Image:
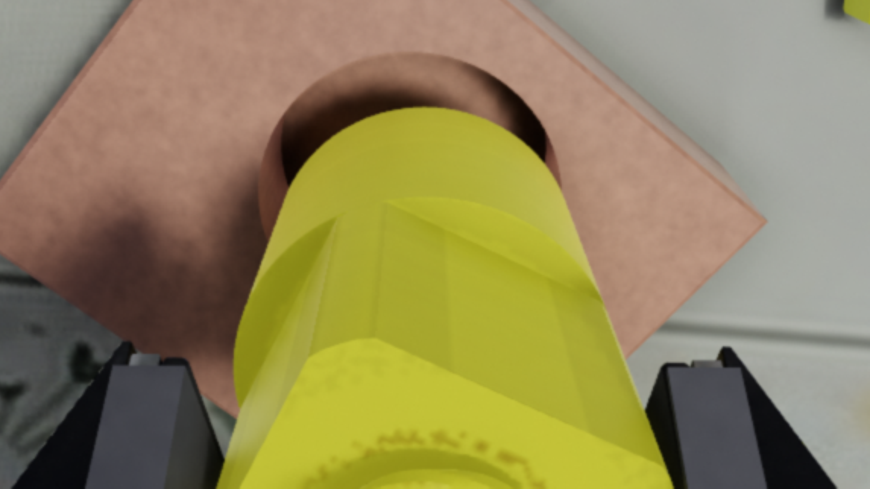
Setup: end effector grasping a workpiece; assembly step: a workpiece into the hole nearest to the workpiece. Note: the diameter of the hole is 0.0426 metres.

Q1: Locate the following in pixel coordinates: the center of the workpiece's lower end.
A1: (424,248)
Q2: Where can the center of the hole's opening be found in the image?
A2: (409,200)
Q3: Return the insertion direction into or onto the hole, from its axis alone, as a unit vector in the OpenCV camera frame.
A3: [0.02, -0.32, 0.95]
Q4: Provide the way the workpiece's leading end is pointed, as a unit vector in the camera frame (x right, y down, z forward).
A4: [0.00, -0.32, 0.95]
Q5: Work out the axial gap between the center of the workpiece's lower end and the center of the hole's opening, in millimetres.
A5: 2.8 mm
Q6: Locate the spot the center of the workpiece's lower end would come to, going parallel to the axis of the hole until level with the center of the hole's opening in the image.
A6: (424,240)
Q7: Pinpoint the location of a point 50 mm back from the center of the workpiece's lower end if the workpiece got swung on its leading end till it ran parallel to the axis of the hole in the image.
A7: (417,466)
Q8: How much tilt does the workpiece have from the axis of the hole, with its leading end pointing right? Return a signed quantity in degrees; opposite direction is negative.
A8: -1
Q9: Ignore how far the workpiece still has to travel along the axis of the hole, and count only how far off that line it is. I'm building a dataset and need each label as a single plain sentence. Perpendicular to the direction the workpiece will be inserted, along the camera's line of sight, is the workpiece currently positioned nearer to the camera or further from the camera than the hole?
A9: It is positioned further from the camera.
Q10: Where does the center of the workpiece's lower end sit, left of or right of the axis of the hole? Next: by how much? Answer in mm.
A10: Right, 2.4 mm
